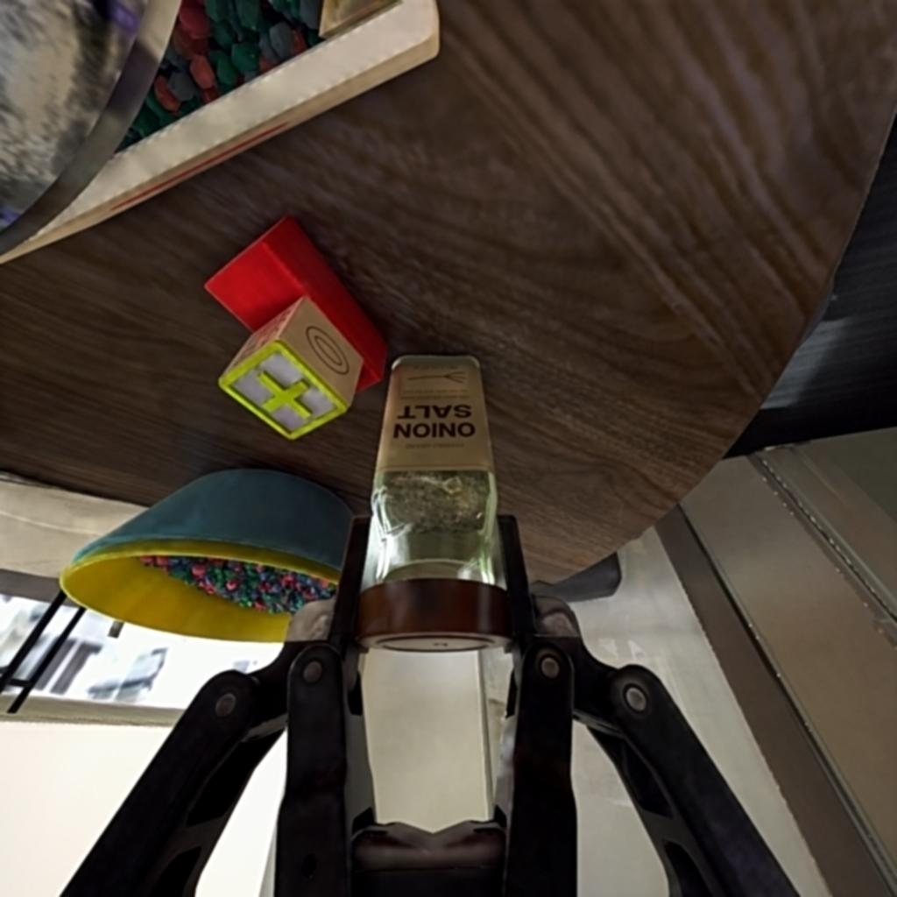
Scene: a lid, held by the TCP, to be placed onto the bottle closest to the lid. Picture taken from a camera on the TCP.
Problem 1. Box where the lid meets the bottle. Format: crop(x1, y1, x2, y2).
crop(320, 450, 540, 670)
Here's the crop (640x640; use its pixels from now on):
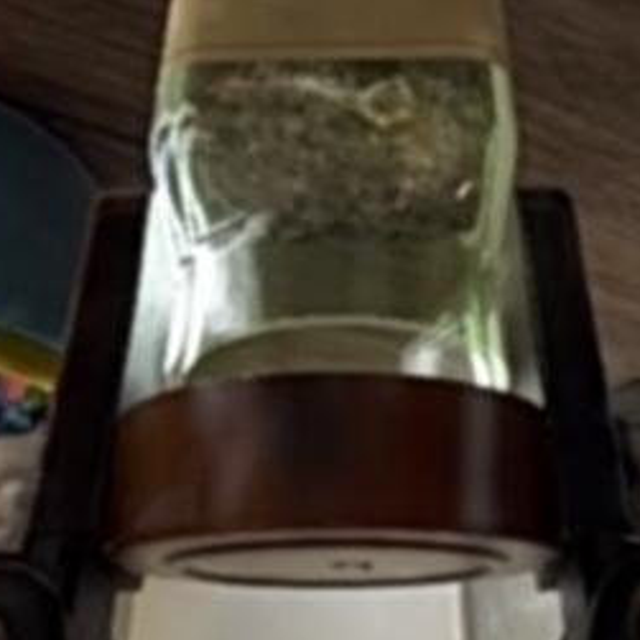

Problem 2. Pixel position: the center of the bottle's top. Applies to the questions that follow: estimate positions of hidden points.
(337, 388)

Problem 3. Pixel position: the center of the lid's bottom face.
(338, 431)

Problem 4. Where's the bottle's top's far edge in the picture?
(337, 444)

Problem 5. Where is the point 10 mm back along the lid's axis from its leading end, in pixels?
(337, 540)

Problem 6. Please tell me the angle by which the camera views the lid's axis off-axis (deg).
77

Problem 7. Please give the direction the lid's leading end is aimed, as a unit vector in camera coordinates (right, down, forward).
[-0.01, -0.80, 0.60]

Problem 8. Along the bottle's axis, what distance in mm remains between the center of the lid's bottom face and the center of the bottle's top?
6.0 mm

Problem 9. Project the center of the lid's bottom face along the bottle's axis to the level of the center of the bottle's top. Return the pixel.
(338, 374)

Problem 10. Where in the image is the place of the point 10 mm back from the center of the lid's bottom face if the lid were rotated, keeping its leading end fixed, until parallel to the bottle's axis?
(337, 538)

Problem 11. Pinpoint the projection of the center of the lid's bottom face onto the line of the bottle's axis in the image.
(337, 444)

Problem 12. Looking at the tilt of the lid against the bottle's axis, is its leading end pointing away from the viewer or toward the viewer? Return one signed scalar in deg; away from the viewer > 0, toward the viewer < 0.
-5

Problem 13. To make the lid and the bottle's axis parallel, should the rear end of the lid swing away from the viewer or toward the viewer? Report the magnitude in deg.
5° toward

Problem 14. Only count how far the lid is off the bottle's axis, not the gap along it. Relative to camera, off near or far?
Near

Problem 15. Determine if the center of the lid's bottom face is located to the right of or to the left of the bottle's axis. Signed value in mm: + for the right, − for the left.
0.1
